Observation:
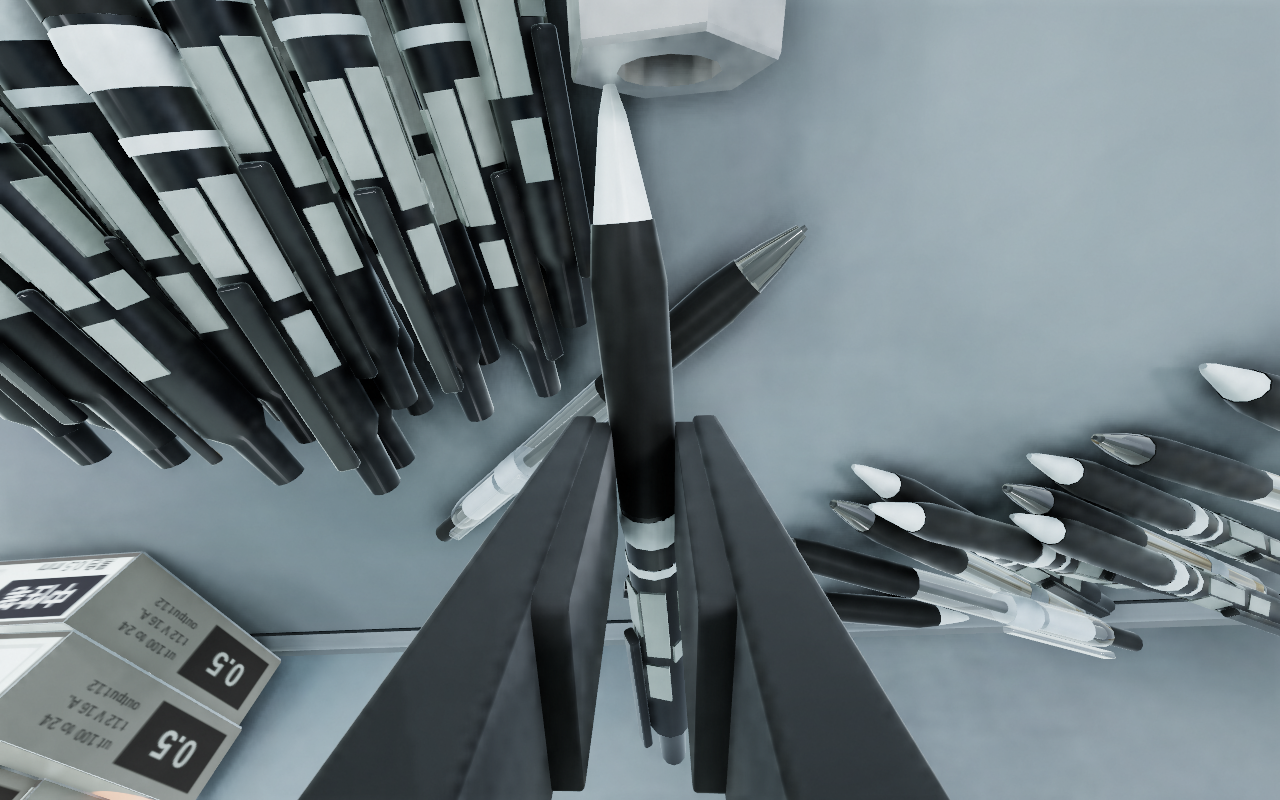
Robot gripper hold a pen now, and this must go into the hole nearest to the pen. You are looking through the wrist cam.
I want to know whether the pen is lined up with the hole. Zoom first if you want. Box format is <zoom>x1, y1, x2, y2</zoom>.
<zoom>470, 0, 910, 440</zoom>
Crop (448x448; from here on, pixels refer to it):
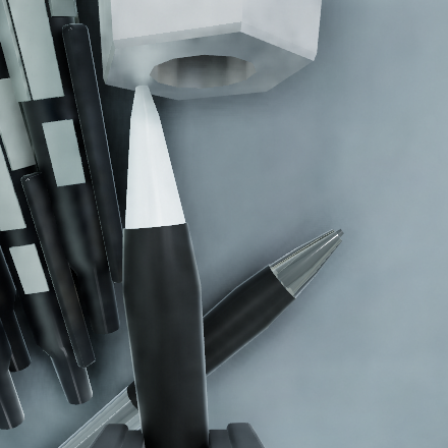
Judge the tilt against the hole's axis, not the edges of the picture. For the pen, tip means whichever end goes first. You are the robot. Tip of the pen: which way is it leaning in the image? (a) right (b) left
b
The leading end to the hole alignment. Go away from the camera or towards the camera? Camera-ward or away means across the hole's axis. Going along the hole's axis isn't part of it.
Towards
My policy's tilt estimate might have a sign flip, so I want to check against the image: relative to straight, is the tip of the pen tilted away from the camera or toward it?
The tip is tilted toward the camera.
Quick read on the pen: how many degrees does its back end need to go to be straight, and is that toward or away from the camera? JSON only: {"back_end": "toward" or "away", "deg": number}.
{"back_end": "toward", "deg": 1.7}
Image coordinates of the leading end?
(141, 86)
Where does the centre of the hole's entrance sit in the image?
(202, 73)
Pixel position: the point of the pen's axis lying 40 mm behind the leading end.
(171, 399)
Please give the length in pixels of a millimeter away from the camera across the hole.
2.8
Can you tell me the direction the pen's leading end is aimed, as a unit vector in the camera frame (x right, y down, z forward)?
[-0.09, -0.90, -0.42]
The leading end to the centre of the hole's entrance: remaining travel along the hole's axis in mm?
0.6 mm
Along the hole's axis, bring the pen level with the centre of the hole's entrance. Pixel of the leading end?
(141, 80)
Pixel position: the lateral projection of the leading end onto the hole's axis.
(202, 80)
